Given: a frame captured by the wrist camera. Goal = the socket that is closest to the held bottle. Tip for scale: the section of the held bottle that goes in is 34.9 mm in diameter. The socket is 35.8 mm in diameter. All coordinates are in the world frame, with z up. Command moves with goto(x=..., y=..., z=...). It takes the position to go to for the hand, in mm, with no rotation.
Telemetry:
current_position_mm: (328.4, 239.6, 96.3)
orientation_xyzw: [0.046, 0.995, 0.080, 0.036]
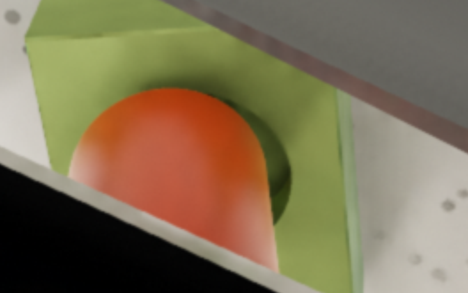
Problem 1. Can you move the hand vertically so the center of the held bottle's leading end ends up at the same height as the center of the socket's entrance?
goto(x=328.4, y=239.6, z=88.7)
